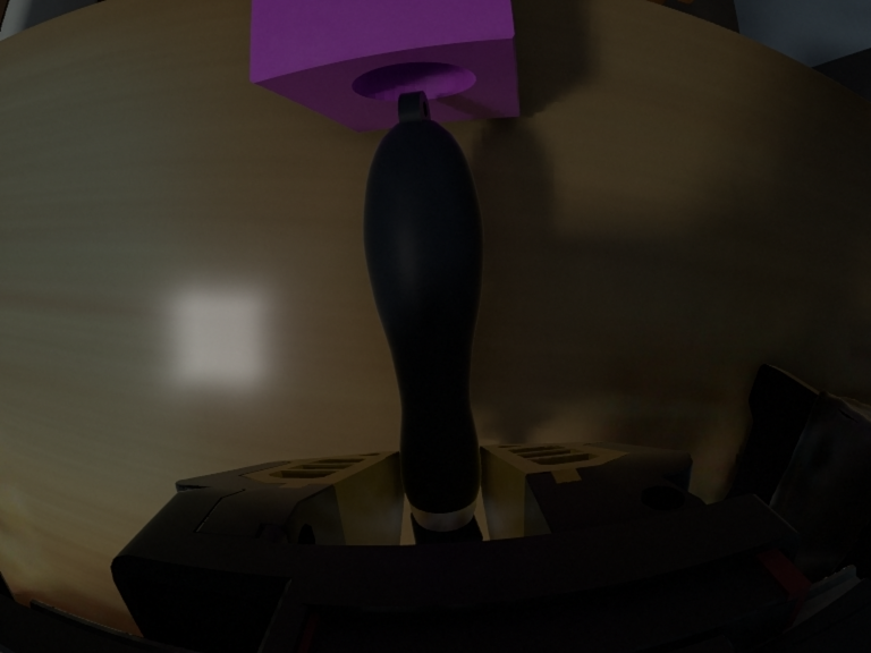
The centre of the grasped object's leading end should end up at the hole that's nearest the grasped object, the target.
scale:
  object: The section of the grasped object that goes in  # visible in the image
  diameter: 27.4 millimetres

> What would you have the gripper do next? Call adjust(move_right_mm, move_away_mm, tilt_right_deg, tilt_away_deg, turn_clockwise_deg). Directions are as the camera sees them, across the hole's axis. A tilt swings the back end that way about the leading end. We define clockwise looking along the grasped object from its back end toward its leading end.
adjust(0.2, 0.3, 0, -1, 0)

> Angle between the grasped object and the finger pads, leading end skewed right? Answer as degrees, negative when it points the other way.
0

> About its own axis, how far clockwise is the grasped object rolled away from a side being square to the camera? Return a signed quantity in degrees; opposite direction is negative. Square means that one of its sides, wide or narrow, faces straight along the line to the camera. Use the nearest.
-13
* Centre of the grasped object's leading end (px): (413, 92)
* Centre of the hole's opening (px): (413, 83)
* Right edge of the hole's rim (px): (475, 81)
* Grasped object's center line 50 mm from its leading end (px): (428, 300)
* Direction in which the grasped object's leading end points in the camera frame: [-0.07, -0.97, -0.23]
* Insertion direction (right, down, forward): [-0.06, -0.97, -0.21]
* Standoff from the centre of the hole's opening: 2.4 mm
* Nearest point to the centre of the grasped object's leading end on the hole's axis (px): (414, 93)
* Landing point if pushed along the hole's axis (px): (413, 83)
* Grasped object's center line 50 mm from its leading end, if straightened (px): (426, 300)
